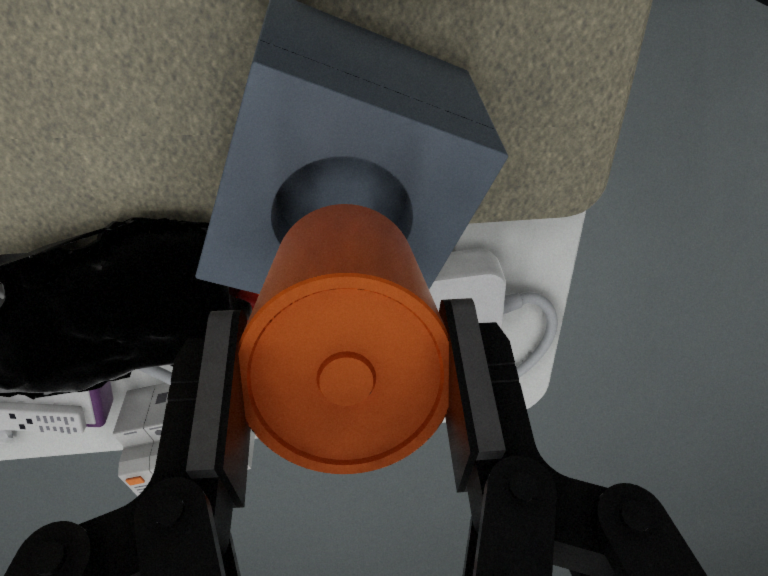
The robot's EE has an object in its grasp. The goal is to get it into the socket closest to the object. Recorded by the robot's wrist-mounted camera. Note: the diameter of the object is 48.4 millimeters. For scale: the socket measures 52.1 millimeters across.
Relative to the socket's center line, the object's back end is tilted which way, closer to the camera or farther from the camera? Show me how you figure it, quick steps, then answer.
If it were straight, the object would be seen about 39° from end-on
It's seen about 17° from end-on
Its back end leans 39 - 17 = 22° closer to the camera, so its leading end points farther from the camera
=> closer
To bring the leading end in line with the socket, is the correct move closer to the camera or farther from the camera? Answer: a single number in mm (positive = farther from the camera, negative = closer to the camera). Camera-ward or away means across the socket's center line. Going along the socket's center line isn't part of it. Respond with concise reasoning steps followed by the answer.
Leading end at (345, 273), socket at (342, 220)
Gap along the axis ≈ 25.1 mm
Pushed straight in, it lands at (343, 231)
Its miss has a component of 10.4 px farther from the camera
Scale that way ≈ 2.2 px/mm
Offset = 10.4 / 2.2 = 4.7 mm
=> -4.7
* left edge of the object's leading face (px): (274, 274)
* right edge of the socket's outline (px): (412, 219)
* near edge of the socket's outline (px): (340, 156)
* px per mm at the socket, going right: 2.7
